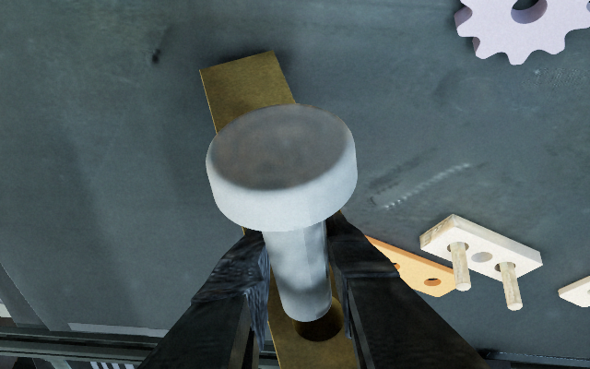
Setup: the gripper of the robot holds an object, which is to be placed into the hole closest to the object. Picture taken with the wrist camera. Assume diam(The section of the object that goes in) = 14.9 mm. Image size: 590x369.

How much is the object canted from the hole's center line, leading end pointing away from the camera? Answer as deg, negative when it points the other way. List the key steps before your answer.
If it were straight, the object would be seen about 28° from end-on
It's seen about 36° from end-on
Its tail end leans 36 - 28 = 8° away from the camera, so its leading end points toward the camera
Answer: -8

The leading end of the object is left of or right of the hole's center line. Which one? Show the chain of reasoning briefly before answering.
Leading end at (307, 301), hole at (318, 316)
Gap along the axis ≈ 15.4 mm
Pushed straight in, it lands at (312, 325)
Its miss has a component of 7.5 px left
Scale that way ≈ 3.35 px/mm
Offset = 7.5 / 3.35 = 2.2 mm
Answer: left

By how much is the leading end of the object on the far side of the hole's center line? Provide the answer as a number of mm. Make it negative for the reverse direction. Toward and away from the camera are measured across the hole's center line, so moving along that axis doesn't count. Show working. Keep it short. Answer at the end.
Leading end at (307, 301), hole at (318, 316)
Gap along the axis ≈ 15.4 mm
Pushed straight in, it lands at (312, 325)
Its miss has a component of 7.1 px toward the camera
Scale that way ≈ 3.11 px/mm
Offset = 7.1 / 3.11 = 2.3 mm
Answer: -2.3
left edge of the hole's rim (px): (292, 321)
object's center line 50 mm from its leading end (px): (282, 164)
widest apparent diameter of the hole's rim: 53 px
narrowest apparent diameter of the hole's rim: 49 px
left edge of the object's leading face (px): (282, 305)
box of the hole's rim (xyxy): [291, 292, 344, 341]
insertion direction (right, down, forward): [0.11, 0.62, 0.78]
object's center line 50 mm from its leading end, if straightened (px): (285, 189)
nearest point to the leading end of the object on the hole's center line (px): (313, 292)
